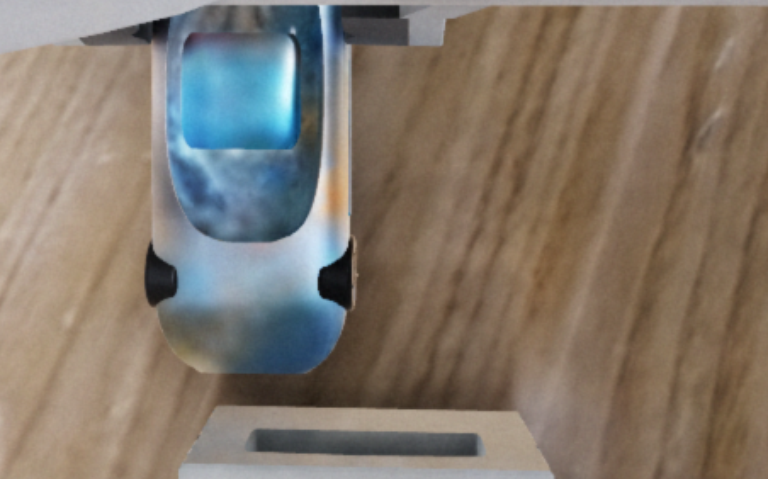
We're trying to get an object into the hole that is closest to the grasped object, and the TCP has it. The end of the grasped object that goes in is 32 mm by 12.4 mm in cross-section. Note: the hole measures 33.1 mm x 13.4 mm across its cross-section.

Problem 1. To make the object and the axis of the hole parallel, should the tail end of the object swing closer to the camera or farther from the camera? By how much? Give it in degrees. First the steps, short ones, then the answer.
If it were straight, the object would be seen about 79° from end-on
It's seen about 72° from end-on
Its tail end leans 79 - 72 = 7° closer to the camera, so its leading end points farther from the camera
=> farther, 7 degrees
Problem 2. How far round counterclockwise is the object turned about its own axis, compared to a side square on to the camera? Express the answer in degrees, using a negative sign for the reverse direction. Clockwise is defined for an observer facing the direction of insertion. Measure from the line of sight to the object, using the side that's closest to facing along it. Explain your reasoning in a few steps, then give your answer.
Across its leading end, its midline runs from (187, 371) to (319, 373)
Square to the camera, that would run from (185, 375) to (319, 370)
So it's rolled about 9° clockwise
=> -9
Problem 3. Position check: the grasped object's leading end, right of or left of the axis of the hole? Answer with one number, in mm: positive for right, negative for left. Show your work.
Leading end at (253, 372), hole at (365, 442)
Gap along the axis ≈ 5.8 mm
Pushed straight in, it lands at (251, 411)
Its miss has a component of 115.0 px left
Scale that way ≈ 6.83 px/mm
Offset = 115.0 / 6.83 = 16.8 mm
=> -16.8
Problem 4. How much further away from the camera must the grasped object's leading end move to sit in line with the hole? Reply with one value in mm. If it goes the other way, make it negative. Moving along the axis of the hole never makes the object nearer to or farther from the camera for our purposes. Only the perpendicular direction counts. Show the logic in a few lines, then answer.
Leading end at (253, 372), hole at (365, 442)
Gap along the axis ≈ 5.8 mm
Pushed straight in, it lands at (251, 411)
Its miss has a component of 30.1 px farther from the camera
Scale that way ≈ 1.66 px/mm
Offset = 30.1 / 1.66 = 18.1 mm
=> -18.1
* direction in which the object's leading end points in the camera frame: [0.00, 1.00, 0.01]
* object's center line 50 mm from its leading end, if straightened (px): (265, 51)
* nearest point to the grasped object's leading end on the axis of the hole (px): (367, 399)
